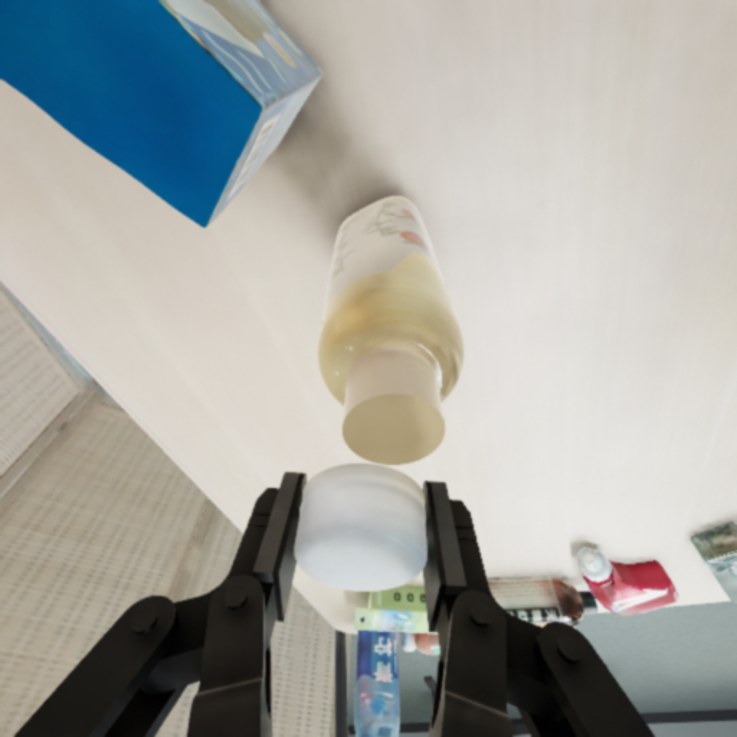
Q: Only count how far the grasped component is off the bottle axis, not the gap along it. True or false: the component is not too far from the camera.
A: False

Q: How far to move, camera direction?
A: 15.7 mm toward the camera.

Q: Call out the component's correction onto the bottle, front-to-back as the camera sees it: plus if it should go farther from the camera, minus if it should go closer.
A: -15.7 mm

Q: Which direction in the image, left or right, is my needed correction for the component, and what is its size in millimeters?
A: Right, 10.2 mm

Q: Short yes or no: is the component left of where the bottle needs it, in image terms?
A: Yes
